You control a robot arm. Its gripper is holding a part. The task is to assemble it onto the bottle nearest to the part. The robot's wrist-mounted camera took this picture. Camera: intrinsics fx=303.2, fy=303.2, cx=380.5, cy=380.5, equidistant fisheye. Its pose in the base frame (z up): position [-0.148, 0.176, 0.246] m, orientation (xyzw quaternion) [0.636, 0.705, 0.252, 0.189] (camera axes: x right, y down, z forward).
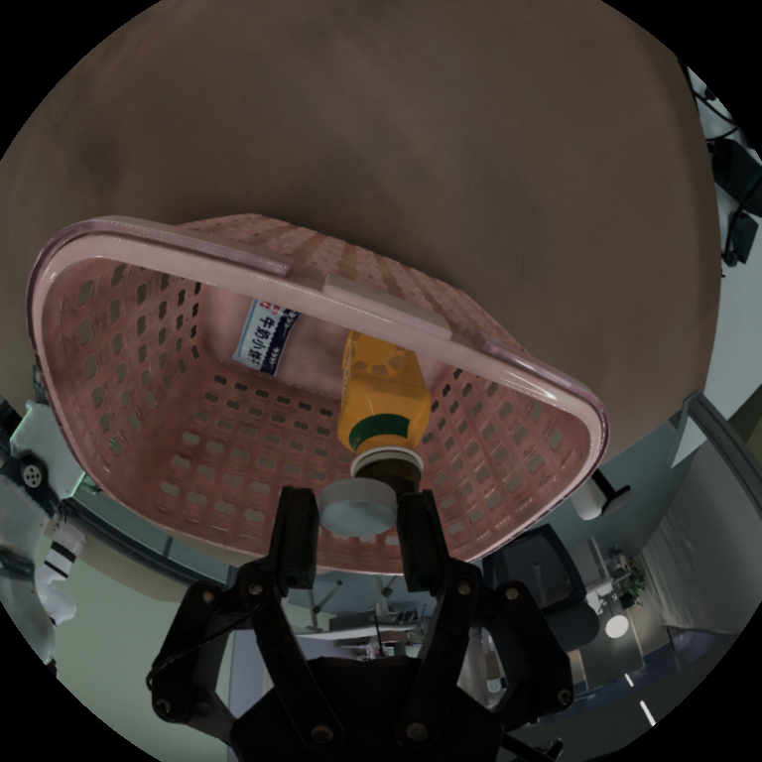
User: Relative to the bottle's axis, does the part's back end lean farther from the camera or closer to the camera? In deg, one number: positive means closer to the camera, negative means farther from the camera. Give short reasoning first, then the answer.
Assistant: If it were straight, the part would be seen about 59° from end-on
It's seen about 58° from end-on
Its back end leans 59 - 58 = 1° closer to the camera, so its leading end points farther from the camera
=> 1
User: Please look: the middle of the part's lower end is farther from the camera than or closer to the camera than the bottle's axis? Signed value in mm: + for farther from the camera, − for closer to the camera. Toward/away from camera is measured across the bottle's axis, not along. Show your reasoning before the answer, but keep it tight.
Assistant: Leading end at x=357, y=499, bottle at x=389, y=492
Gap along the axis ≈ 8.6 mm
Pushed straight on, it lands at x=357, y=485
Its miss has a component of 8.2 px closer to the camera
Scale that way ≈ 1.0 px/mm
Offset = 8.2 / 1.0 = 8.2 mm
=> -8.2
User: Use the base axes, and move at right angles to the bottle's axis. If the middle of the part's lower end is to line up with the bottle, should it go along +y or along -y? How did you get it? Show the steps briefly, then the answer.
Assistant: Move right ≈ 16.6 mm, along [-0.13, 0.99, 0.00]
Move farther from the camera ≈ 8.1 mm, along [0.99, 0.13, 0.00]
y: 16.6 × 0.99 + 8.1 × 0.13 = 17.5 mm
=> +y
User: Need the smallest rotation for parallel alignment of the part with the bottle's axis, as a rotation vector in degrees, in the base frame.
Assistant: [0, 1, 0]
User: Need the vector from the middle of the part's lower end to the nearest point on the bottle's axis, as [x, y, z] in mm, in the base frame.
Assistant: [5.9, 17.5, 0.0]
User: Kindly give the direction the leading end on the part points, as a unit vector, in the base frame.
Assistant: [0.02, -0.01, -1.00]
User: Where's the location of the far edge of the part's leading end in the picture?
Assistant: x=360, y=517
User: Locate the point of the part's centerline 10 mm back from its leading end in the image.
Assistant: x=358, y=516
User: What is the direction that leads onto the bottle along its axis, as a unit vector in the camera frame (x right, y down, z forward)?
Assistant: [-0.05, -0.60, 0.80]
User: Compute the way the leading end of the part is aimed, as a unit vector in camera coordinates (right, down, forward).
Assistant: [-0.07, -0.58, 0.81]
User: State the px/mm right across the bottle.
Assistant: 1.8
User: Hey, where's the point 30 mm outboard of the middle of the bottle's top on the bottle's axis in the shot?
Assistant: x=393, y=542
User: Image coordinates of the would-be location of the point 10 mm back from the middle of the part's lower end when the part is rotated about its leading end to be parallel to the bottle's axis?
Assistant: x=357, y=516
